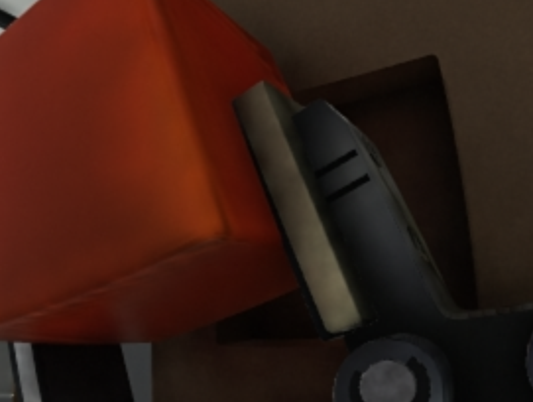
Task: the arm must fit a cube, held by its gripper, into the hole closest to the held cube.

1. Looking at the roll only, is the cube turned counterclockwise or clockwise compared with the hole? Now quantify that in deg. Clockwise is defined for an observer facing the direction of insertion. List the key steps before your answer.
Across its leading end, its midline runs from (185, 105) to (252, 308)
Matched to the hole, that would run from (215, 92) to (215, 315)
So it's rolled about 20° counterclockwise
=> counterclockwise, 20 degrees

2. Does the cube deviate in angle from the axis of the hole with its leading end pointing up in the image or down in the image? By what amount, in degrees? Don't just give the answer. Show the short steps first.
Leading end at (215, 199)
30 mm back along its center line: (116, 167)
If it were straight, that would be at (117, 172)
The difference has a component of 4.5 px up in the image
At about 5.87 px/mm, that's 4.5 / 5.87 = 0.8 mm
Its tail end leans asin(0.8 / 30) = 2° that way, so its leading end points down in the image
=> down, 2 degrees

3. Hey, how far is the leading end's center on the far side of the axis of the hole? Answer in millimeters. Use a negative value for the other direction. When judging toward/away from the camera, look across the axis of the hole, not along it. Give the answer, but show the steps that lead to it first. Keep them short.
Leading end at (215, 199), hole at (328, 211)
Gap along the axis ≈ 3.4 mm
Pushed straight in, it lands at (223, 201)
Its miss has a component of 104.0 px farther from the camera
Scale that way ≈ 4.32 px/mm
Offset = 104.0 / 4.32 = 24.1 mm
=> 24.1

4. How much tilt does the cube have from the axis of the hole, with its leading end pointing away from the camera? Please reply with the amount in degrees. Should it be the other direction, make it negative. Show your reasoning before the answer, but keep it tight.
Leading end at (215, 199)
30 mm back along its center line: (116, 167)
If it were straight, that would be at (117, 172)
The difference has a component of 2.6 px farther from the camera
At about 4.23 px/mm, that's 2.6 / 4.23 = 0.6 mm
Its tail end leans asin(0.6 / 30) = 1° that way, so its leading end points closer to the camera
=> -1

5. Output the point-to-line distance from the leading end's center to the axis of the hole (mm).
24.2 mm

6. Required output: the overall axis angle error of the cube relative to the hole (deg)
2 degrees
